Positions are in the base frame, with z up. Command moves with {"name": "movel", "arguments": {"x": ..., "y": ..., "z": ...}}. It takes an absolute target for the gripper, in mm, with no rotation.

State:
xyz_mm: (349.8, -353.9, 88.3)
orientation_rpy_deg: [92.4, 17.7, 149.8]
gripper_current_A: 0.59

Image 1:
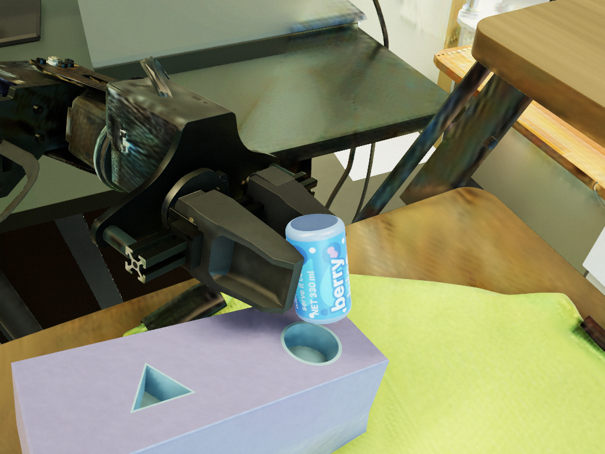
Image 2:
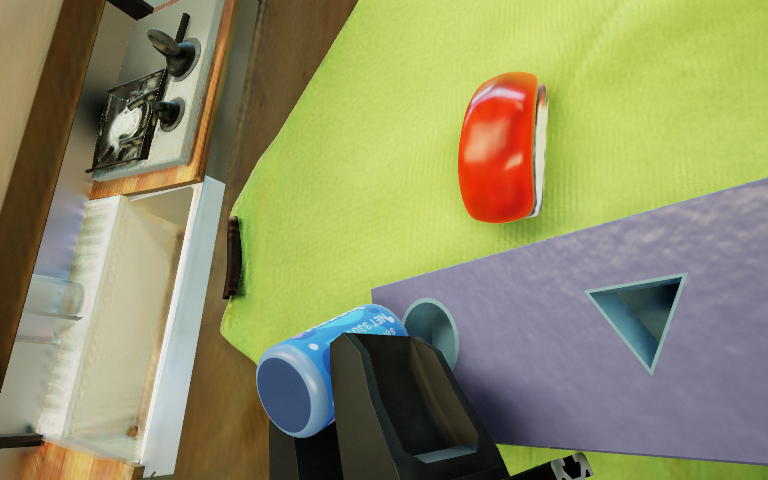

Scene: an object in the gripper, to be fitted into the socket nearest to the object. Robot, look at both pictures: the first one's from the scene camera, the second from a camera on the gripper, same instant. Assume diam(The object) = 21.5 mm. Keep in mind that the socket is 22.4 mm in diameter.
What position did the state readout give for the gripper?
(349.8, -353.9, 88.3)
